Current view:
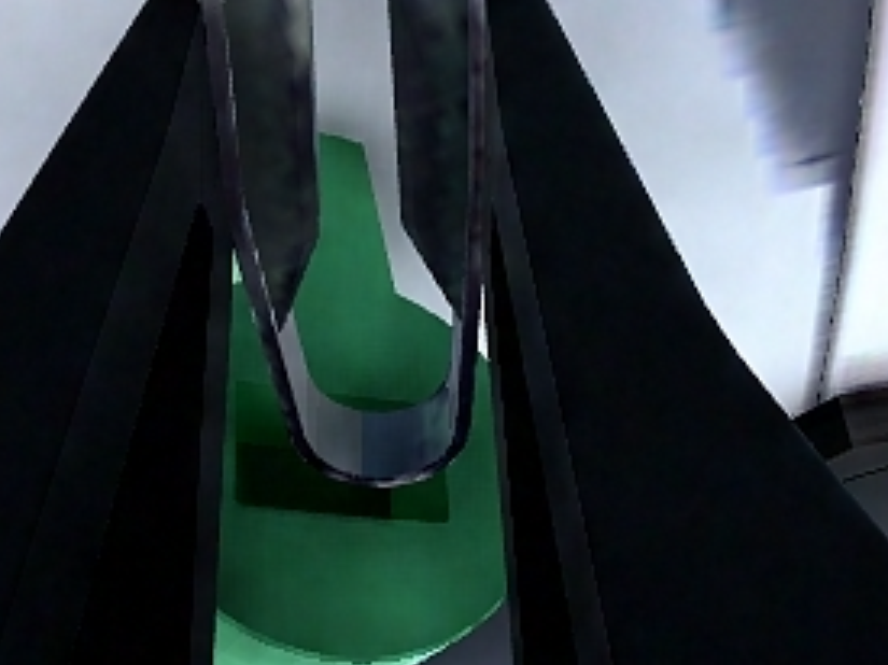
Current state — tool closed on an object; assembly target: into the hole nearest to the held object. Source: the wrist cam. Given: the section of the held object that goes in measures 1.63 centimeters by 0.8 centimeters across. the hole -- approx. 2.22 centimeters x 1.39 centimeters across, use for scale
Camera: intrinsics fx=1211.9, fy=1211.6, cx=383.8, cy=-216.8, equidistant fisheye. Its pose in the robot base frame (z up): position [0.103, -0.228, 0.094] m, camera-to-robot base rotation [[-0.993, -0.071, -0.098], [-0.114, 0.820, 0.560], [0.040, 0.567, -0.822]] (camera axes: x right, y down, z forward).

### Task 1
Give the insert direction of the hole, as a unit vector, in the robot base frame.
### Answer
[0.25, 0.97, 0.00]
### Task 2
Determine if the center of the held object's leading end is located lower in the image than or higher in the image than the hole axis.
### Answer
lower
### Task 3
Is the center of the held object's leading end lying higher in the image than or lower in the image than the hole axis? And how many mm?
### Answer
lower, 5.0 mm
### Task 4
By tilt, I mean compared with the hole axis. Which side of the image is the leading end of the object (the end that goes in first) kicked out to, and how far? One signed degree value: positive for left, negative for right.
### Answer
-22°
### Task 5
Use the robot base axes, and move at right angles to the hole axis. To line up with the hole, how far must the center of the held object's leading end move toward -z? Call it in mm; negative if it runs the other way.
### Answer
5.0
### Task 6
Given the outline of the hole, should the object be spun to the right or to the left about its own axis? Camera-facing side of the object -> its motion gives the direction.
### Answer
right
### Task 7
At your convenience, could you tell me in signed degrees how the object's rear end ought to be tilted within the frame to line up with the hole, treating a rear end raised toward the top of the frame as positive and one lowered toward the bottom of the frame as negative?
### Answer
-12°
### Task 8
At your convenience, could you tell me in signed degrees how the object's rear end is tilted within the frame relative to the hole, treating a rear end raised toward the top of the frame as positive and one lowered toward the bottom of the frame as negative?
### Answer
+12°
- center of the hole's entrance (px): (342, 453)
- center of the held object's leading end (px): (382, 454)
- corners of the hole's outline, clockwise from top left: (236, 379), (439, 405), (450, 523), (234, 503)
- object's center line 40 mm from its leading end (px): (362, 115)
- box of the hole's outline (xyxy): [234, 379, 450, 523]
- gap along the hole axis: 11.6 mm
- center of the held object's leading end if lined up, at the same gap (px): (383, 407)
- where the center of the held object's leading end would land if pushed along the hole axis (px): (340, 497)
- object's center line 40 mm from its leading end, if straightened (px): (592, 221)
